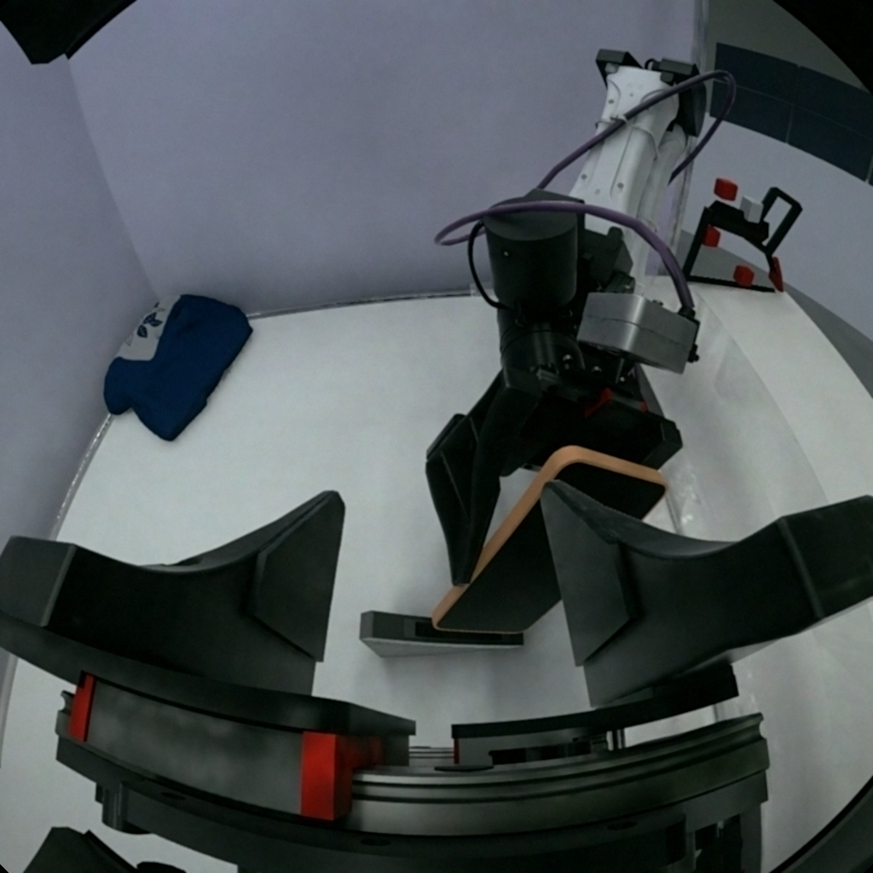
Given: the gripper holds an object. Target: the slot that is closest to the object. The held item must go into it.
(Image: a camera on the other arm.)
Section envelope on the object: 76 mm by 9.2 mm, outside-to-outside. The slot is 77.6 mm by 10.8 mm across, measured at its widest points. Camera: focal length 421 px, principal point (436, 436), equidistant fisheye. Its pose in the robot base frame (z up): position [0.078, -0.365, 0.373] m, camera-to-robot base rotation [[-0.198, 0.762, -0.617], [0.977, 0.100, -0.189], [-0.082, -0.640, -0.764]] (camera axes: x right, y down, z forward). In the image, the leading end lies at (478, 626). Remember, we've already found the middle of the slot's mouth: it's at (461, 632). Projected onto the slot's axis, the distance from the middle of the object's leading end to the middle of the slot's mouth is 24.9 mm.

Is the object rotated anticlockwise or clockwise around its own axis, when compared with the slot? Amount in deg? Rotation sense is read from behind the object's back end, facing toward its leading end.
2 degrees clockwise
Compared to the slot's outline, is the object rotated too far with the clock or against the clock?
with
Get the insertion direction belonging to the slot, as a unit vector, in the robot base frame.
[0.00, -0.58, -0.81]
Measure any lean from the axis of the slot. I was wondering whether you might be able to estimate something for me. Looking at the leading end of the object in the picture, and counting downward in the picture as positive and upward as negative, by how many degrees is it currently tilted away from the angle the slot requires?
+21°
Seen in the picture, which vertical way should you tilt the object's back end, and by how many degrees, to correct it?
Down, 21°
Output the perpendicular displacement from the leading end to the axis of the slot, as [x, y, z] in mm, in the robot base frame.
[0.9, 2.0, -1.4]
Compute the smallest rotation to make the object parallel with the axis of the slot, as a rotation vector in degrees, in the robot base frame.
[-11, 15, -11]
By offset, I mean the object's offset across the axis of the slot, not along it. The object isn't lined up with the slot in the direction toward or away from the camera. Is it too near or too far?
Too near
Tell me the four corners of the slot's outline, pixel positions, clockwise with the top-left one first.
(415, 621), (501, 627), (502, 640), (415, 636)
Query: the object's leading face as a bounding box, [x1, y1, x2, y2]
[434, 618, 518, 633]
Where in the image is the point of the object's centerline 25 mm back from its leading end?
(495, 610)
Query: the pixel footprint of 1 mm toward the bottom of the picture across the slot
1.3
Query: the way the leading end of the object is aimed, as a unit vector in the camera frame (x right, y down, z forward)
[-0.38, 0.75, 0.54]
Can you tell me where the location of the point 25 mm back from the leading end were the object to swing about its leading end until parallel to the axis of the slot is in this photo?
(500, 622)
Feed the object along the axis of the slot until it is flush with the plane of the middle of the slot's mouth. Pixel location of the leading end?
(458, 630)
